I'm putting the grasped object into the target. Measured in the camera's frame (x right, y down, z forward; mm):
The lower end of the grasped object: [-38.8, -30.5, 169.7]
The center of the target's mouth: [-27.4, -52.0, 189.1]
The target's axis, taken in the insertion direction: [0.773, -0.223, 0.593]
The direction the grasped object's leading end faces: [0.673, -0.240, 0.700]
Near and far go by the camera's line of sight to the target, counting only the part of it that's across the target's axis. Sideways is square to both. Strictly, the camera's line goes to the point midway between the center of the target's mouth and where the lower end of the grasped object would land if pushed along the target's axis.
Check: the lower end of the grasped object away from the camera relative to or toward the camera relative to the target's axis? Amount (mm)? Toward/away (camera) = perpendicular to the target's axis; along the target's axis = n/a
toward, 10.6 mm
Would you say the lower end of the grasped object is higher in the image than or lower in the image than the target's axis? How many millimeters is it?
lower, 15.0 mm
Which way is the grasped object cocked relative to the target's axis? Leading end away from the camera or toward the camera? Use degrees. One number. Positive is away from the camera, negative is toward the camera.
8
